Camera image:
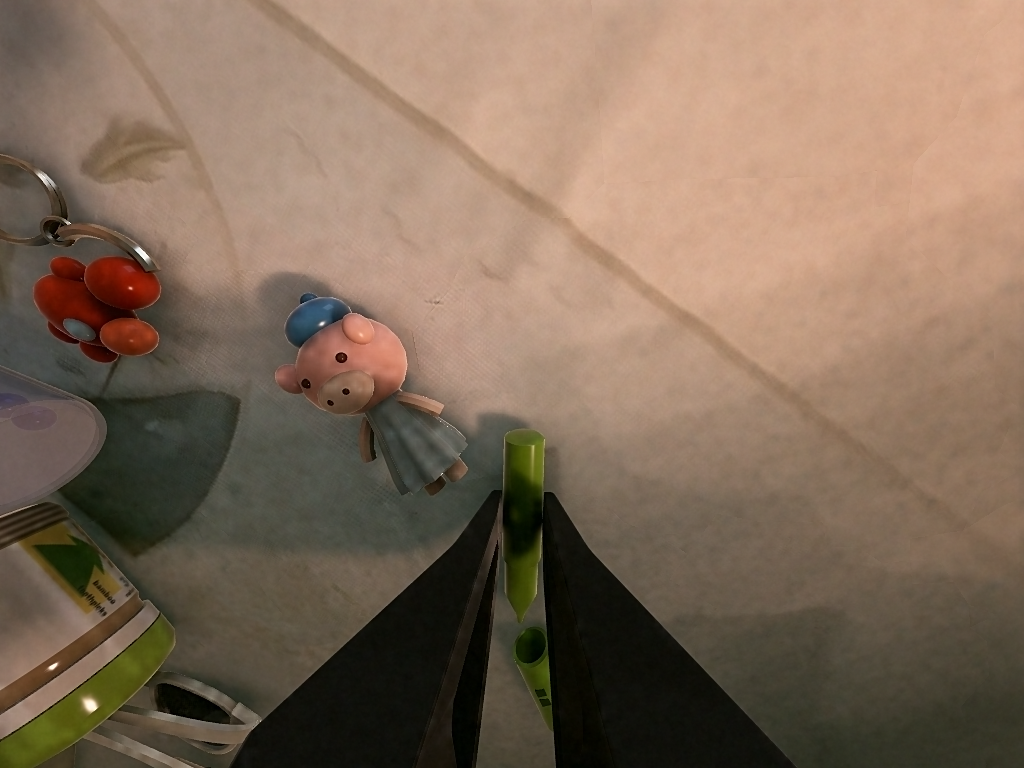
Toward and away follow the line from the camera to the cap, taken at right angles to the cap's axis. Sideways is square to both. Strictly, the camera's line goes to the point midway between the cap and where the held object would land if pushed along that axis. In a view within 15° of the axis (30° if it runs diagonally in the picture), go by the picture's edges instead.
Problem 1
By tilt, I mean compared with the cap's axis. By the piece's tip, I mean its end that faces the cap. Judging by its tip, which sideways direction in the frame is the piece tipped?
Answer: Left
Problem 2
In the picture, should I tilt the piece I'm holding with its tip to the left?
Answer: No
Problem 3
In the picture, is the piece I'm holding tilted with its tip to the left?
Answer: Yes
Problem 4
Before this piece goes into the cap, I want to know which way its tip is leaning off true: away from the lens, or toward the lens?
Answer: Away from the lens
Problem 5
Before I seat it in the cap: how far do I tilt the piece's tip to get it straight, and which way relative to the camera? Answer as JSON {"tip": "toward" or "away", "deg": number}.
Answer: {"tip": "toward", "deg": 10}
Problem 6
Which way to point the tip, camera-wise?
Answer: Toward the camera.
